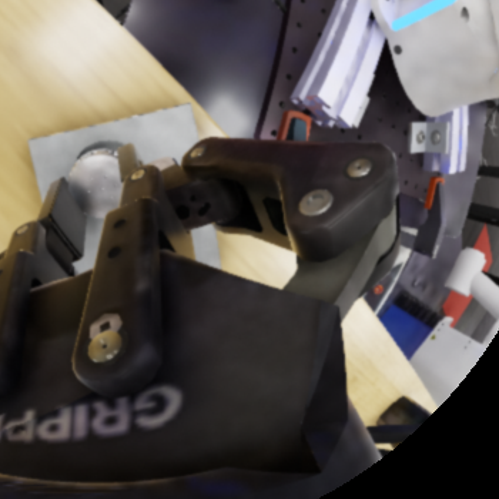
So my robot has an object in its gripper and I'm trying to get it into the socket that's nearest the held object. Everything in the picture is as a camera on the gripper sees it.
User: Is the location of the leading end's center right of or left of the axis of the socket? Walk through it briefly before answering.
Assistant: Leading end at (103, 180), socket at (108, 176)
Gap along the axis ≈ 11.8 mm
Pushed straight in, it lands at (104, 176)
Its miss has a component of 3.9 px left
Scale that way ≈ 2.04 px/mm
Offset = 3.9 / 2.04 = 1.9 mm
Answer: left
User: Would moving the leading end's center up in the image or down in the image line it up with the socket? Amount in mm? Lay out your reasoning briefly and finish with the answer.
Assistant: Leading end at (103, 180), socket at (108, 176)
Gap along the axis ≈ 11.8 mm
Pushed straight in, it lands at (104, 176)
Its miss has a component of 0.5 px up in the image
Scale that way ≈ 1.97 px/mm
Offset = 0.5 / 1.97 = 0.3 mm
Answer: down, 0.3 mm
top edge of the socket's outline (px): (108, 140)
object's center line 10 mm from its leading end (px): (102, 188)
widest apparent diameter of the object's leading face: 66 px
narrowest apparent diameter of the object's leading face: 62 px
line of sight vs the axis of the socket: 11°
